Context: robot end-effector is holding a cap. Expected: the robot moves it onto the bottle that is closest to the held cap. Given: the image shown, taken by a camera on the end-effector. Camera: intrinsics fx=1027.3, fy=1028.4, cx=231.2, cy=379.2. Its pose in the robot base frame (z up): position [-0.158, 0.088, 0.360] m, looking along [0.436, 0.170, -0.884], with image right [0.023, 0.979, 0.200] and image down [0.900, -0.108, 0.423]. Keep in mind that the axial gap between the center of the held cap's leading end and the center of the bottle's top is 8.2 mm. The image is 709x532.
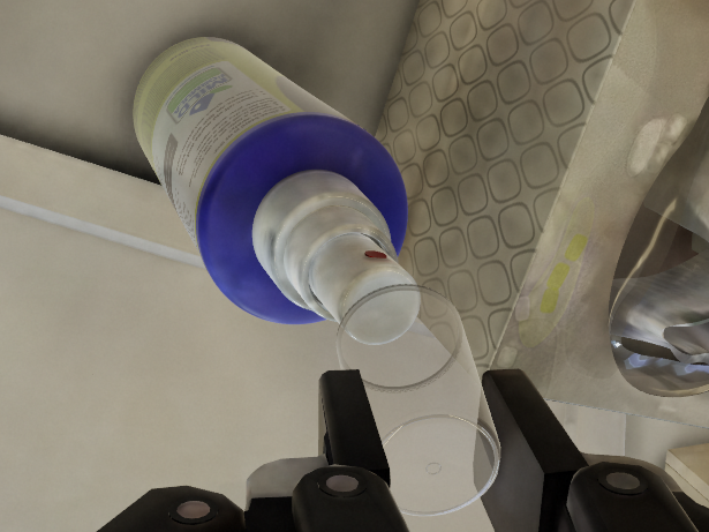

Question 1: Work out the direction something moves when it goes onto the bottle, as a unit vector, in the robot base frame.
[0.00, 0.00, -1.00]
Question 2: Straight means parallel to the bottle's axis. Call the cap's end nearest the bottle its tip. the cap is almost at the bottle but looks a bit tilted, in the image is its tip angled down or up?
its tip is angled up.
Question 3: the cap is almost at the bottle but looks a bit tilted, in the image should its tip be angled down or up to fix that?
its tip should be angled down.
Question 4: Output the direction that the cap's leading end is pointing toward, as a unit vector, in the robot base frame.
[-0.15, 0.19, -0.97]
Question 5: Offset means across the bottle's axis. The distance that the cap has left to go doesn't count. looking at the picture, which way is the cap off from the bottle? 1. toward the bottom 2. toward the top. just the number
1
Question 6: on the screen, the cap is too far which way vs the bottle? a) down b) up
a
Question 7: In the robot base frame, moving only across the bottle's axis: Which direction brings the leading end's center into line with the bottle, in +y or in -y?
-y
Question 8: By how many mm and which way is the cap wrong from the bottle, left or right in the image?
0.7 mm right
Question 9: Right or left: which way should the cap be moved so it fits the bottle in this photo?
left
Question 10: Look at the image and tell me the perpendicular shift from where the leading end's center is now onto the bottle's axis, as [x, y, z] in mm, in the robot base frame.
[-3.0, -0.7, 0.0]
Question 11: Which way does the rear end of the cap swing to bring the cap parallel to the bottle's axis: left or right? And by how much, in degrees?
right, 11°
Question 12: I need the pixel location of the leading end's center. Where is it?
[399, 339]
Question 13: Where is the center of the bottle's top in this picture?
[381, 307]
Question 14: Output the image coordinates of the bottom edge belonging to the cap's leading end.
[393, 390]
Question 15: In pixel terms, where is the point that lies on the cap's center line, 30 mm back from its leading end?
[426, 440]
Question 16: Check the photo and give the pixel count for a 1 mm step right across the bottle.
5.1
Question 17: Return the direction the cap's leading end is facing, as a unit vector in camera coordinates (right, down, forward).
[-0.01, -0.57, 0.82]
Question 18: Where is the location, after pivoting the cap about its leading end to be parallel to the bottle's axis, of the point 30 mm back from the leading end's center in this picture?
[465, 413]
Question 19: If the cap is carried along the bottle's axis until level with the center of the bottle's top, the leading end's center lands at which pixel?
[384, 322]
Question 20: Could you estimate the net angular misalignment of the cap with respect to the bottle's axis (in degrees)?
14°
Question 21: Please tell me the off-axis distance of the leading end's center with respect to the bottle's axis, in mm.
3.1 mm
